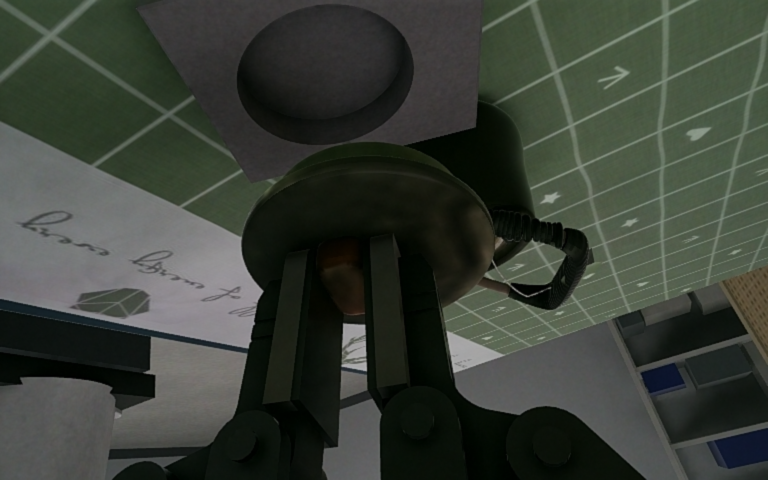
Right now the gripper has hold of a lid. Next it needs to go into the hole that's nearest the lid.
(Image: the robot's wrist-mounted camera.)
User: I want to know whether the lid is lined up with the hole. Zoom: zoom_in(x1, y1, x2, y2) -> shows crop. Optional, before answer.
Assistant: zoom_in(80, 0, 550, 470)
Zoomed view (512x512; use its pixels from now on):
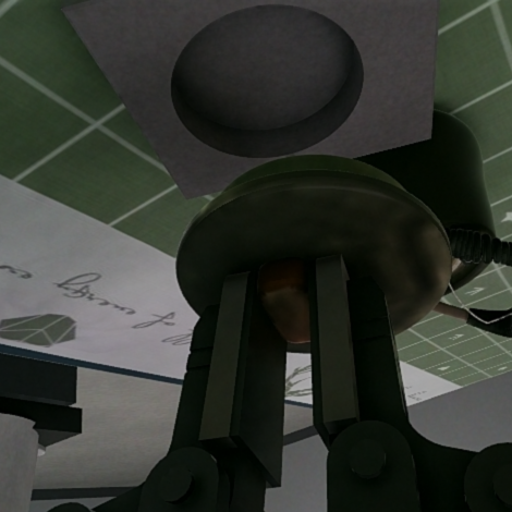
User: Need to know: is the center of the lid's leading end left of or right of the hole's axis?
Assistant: Right
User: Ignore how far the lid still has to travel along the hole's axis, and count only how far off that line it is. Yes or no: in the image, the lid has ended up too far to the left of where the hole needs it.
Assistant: No
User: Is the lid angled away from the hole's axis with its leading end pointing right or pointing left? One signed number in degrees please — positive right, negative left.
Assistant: 9
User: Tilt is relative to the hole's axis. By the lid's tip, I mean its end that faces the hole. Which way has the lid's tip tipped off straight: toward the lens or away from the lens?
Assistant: Away from the lens, by 12°.
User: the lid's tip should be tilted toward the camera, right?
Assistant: yes
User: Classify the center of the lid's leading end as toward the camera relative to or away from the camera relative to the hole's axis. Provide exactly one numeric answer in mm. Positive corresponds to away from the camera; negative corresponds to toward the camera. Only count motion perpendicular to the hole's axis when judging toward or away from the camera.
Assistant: -13.5
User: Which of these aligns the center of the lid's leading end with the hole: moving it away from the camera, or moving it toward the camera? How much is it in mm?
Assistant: Away, 13.5 mm
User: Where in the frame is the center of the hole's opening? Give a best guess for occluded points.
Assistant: [270, 93]
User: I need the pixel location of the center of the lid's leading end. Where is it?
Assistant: [314, 237]
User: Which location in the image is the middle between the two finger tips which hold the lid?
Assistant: [296, 317]
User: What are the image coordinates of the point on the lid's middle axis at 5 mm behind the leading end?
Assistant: [314, 253]
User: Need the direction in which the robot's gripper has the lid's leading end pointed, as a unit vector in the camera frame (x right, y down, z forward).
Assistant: [-0.04, -0.76, 0.65]
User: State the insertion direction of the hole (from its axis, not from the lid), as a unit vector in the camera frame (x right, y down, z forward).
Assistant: [-0.21, -0.85, 0.48]
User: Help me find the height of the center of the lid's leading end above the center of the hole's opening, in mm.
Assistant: 63.6 mm
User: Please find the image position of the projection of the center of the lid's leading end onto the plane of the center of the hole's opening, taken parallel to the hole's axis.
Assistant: [272, 56]
